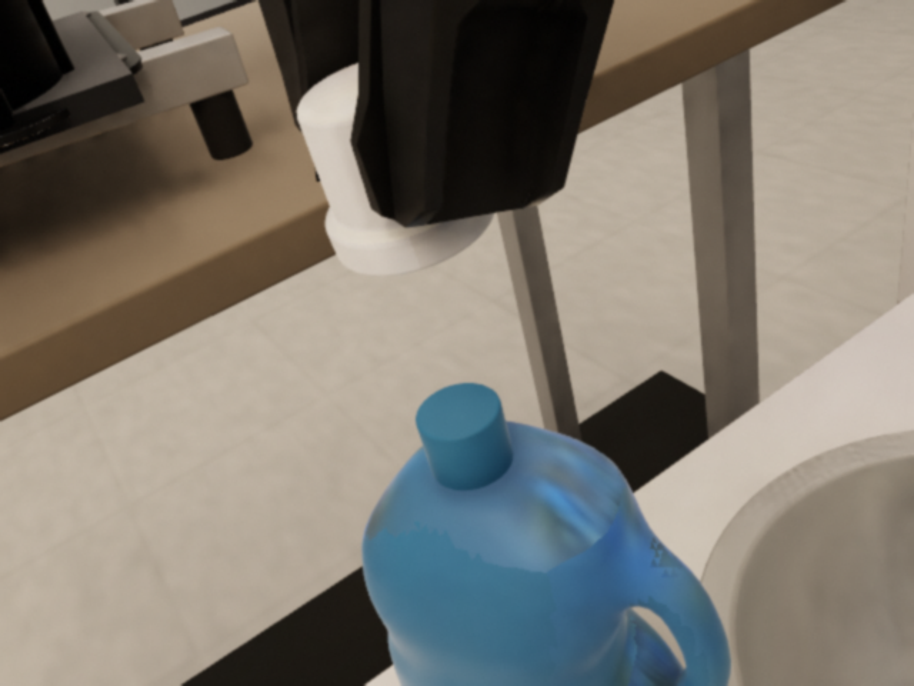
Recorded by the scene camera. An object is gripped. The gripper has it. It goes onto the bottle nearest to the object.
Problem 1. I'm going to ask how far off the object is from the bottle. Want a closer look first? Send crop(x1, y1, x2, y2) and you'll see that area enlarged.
crop(180, 180, 540, 540)
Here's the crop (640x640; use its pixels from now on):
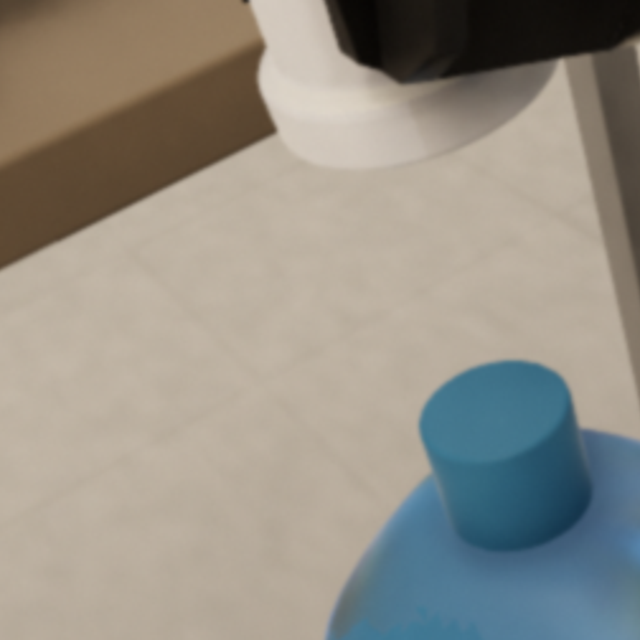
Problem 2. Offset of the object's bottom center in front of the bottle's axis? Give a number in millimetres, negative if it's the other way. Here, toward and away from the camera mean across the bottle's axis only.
-0.8
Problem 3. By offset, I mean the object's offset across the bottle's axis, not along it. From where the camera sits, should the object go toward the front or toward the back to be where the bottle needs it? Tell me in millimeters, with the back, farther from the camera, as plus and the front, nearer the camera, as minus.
-0.8 mm
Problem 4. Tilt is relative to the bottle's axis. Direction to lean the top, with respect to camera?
Away from the camera.
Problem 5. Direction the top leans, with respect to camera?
Toward the camera.
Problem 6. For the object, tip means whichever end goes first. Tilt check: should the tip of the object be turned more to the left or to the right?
left
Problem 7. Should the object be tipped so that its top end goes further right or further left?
right
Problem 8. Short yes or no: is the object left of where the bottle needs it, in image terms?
No
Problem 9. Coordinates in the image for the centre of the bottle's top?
(493, 407)
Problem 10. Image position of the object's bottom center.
(420, 84)
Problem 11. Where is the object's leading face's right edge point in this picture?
(560, 34)
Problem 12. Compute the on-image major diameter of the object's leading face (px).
296 px
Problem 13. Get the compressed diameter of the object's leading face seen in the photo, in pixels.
145 px
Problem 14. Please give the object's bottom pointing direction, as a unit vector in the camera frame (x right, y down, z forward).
[0.28, 0.75, 0.60]
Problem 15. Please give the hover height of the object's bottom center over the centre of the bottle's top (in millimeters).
35.4 mm
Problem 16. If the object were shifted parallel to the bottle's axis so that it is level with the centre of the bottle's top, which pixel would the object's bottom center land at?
(509, 397)
